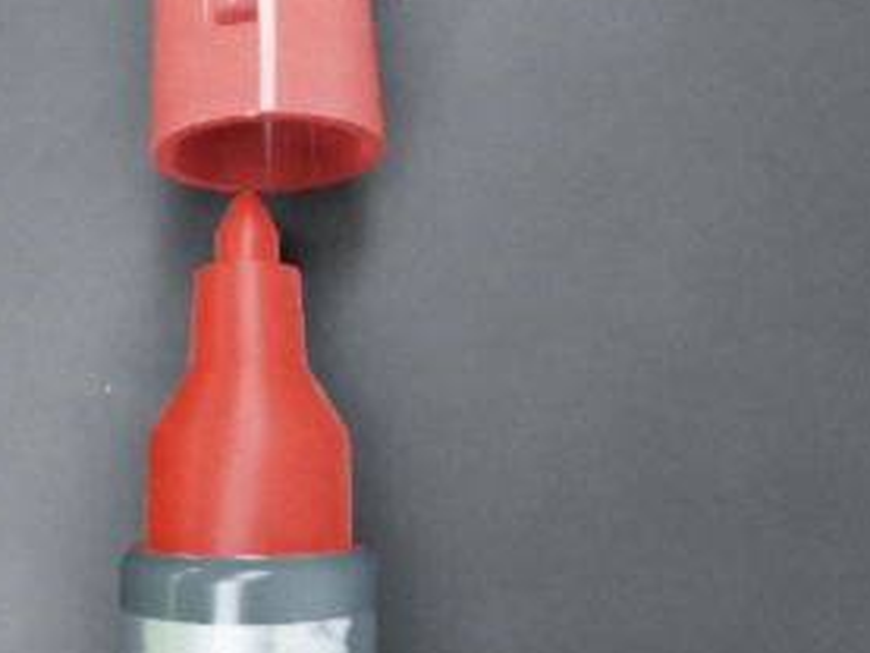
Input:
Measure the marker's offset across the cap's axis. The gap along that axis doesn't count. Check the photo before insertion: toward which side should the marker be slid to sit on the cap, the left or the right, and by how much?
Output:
The right, 1.7 mm
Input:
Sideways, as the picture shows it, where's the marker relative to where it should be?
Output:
Too far left
